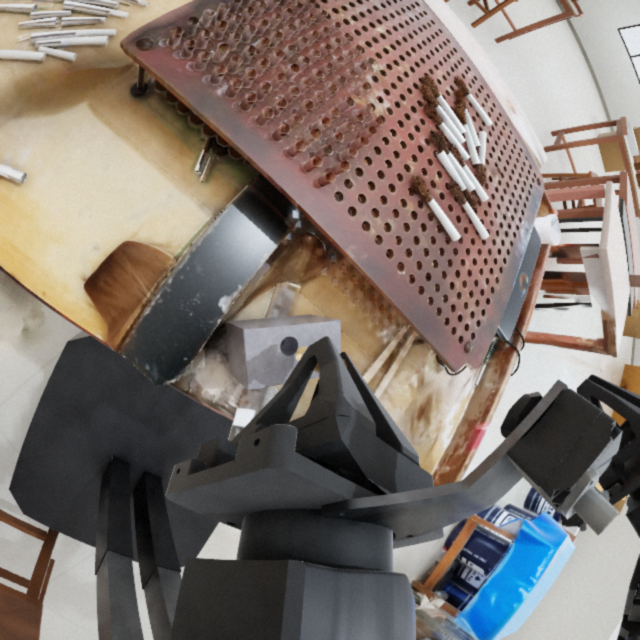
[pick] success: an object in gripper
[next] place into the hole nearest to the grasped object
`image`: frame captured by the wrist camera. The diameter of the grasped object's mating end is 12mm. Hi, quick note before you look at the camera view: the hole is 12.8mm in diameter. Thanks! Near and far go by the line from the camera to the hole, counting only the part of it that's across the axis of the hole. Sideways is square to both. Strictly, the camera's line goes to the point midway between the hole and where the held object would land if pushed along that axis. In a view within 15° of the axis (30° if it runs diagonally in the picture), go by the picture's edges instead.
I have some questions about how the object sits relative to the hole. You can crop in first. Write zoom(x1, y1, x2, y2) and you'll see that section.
zoom(240, 300, 340, 400)
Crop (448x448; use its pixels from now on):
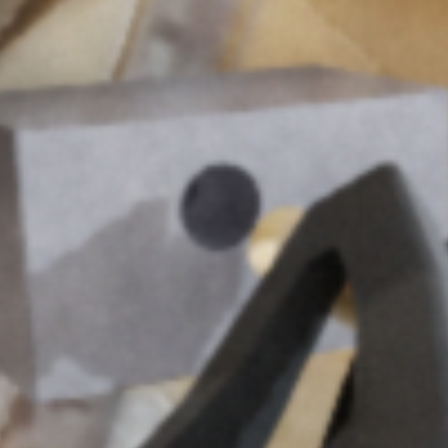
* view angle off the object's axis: 30 deg
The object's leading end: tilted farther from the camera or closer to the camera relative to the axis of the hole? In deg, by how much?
Can't tell exactly from this view: probably between 20 deg closer and 8 deg farther. I'd look again from closer, or from another side.
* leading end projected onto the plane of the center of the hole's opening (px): [240, 227]
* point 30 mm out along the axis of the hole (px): [319, 248]
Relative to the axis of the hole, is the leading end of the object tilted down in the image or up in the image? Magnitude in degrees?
Hard to tell from this view: probably between 6 deg up and 23 deg down. A closer look or another angle would help.
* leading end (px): [283, 245]
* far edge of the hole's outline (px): [257, 222]
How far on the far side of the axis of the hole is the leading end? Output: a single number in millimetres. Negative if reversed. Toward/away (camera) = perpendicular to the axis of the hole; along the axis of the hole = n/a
4.2
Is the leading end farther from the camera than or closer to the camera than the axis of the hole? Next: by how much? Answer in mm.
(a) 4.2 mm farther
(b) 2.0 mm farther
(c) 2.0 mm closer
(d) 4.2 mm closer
a
